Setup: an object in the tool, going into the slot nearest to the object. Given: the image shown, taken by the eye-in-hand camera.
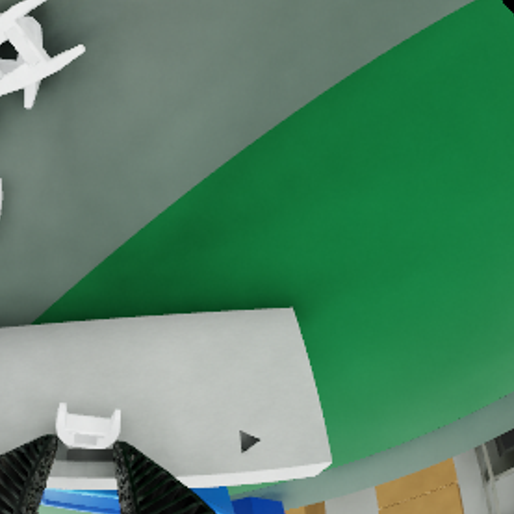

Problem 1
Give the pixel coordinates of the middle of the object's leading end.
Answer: (85, 440)

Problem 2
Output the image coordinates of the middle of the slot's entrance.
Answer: (86, 448)

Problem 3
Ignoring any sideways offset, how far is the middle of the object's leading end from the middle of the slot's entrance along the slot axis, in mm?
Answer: 4.6 mm

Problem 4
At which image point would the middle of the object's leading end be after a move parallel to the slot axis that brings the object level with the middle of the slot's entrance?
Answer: (87, 444)

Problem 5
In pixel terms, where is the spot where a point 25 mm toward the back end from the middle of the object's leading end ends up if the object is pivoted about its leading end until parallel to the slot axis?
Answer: (69, 416)

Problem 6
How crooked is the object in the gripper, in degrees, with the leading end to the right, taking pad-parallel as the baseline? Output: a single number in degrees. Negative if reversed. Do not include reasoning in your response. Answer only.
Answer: -2

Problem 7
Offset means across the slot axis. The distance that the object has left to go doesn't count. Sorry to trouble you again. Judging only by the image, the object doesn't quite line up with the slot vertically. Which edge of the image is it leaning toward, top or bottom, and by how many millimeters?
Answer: Top, 1.8 mm

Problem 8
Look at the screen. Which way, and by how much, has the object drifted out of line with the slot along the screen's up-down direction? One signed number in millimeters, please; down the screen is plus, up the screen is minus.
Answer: -1.8 mm

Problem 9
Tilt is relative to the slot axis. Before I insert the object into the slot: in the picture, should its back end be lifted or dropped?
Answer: Lifted

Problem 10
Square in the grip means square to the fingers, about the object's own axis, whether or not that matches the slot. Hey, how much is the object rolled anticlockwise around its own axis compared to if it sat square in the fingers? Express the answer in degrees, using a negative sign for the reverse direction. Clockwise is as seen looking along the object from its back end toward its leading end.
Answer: -1

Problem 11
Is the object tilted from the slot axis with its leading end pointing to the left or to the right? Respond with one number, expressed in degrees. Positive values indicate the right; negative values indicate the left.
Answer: -16
